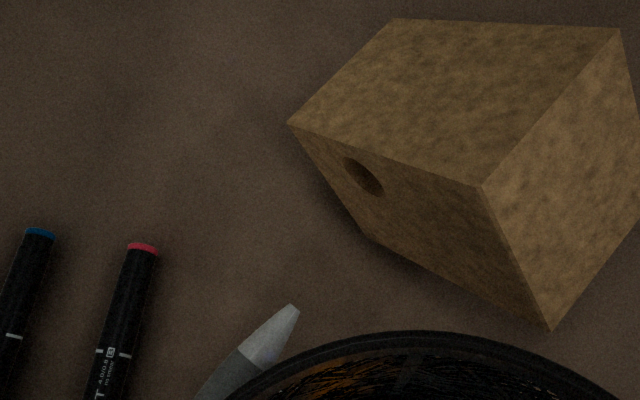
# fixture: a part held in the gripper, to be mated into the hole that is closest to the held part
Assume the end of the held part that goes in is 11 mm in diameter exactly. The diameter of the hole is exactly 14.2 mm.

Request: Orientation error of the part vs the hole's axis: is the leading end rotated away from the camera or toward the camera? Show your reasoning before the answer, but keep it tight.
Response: If it were straight, the part would be seen about 86° from end-on
It's seen about 90° from end-on
Its rear end leans 90 - 86 = 4° away from the camera, so its leading end points toward the camera
Answer: Toward
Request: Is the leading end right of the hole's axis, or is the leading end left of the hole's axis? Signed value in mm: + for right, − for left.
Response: 9.5
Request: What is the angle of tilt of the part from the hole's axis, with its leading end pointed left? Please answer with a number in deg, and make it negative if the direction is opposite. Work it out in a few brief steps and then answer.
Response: Leading end at [295, 307]
20 mm back along its center line: [240, 375]
If it were straight, that would be at [235, 372]
The difference has a component of 6.6 px right
At about 4.35 px/mm, that's 6.6 / 4.35 = 1.5 mm
Its rear end leans asin(1.5 / 20) = 4° that way, so its leading end points left
Answer: 4
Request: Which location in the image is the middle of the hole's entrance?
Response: [363, 177]
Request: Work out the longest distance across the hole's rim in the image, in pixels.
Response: 56 px
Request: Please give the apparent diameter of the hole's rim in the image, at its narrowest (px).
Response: 17 px
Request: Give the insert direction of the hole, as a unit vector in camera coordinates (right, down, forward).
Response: [0.67, -0.70, 0.23]
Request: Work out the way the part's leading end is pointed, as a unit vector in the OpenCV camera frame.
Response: [0.62, -0.76, 0.16]
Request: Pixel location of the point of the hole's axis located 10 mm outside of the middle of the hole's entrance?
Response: [336, 205]
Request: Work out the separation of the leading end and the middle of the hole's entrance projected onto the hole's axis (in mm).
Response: 35.1 mm
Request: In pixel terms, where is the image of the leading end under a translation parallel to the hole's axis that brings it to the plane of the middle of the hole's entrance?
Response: [390, 203]
